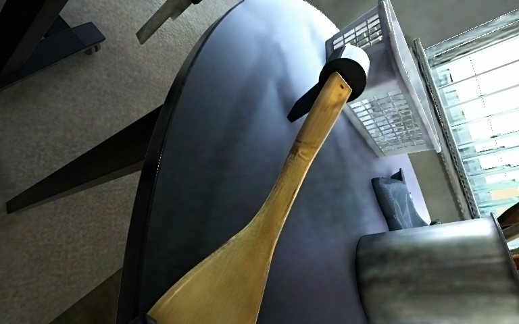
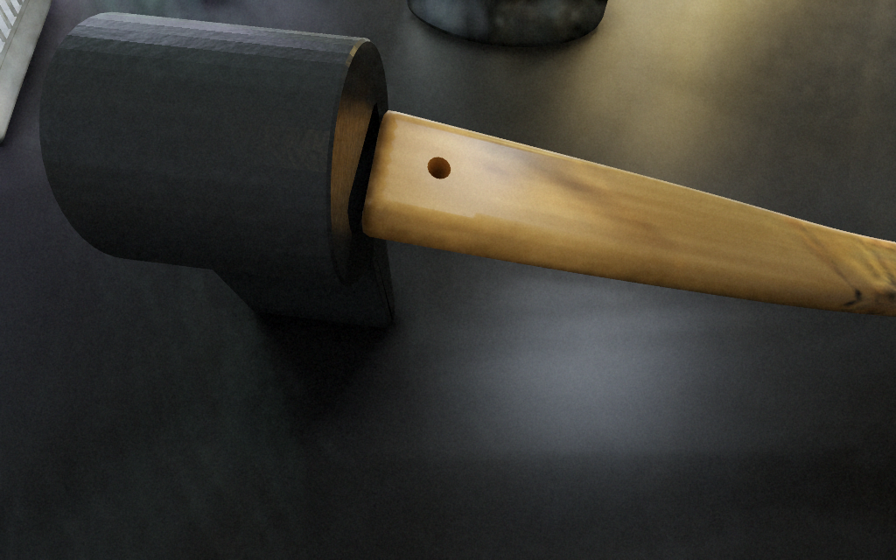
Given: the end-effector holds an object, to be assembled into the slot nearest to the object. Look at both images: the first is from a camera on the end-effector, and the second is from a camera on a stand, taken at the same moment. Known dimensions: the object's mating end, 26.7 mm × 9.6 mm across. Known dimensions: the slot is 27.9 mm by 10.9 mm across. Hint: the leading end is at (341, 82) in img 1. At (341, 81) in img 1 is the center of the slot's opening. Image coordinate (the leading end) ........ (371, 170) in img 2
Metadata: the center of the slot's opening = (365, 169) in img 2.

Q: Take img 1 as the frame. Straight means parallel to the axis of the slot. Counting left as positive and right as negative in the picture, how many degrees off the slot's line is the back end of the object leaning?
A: 4°
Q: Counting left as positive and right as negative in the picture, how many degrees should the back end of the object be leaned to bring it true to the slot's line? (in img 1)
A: -4°
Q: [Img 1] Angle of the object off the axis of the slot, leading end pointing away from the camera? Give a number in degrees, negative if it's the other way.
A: -10
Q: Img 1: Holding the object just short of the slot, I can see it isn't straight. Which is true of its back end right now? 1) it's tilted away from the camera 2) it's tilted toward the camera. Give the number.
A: 1
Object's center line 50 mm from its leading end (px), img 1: (327, 109)
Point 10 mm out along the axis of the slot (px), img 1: (340, 85)
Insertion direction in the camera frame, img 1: [0.35, -0.56, 0.75]
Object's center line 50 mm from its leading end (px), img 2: (609, 216)
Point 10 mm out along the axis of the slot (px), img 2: (416, 175)
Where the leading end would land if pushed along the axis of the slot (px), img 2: (365, 169)
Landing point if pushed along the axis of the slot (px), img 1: (341, 81)
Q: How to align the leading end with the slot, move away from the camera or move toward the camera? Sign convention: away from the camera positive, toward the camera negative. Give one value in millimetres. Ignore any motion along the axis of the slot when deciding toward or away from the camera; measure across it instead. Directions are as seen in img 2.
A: 0.0
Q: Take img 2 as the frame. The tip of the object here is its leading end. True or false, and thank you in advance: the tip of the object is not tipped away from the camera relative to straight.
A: True
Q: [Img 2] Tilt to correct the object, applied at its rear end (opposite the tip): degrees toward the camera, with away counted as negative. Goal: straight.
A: 9°
